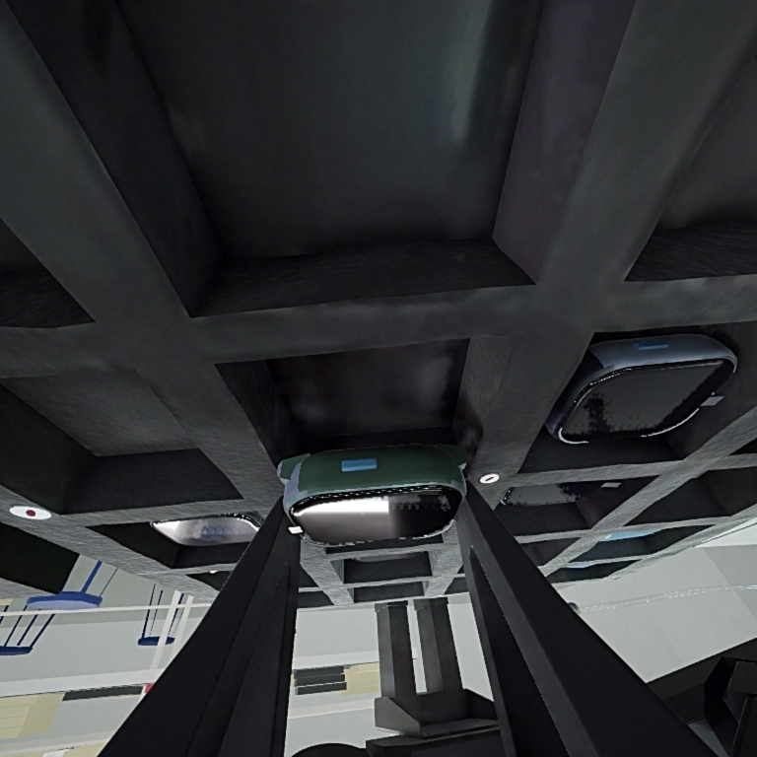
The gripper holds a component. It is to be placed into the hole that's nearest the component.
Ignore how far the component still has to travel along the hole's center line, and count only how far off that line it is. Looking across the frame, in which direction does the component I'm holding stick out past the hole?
To the left.

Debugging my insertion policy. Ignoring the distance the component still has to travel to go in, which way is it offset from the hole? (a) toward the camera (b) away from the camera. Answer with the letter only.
b
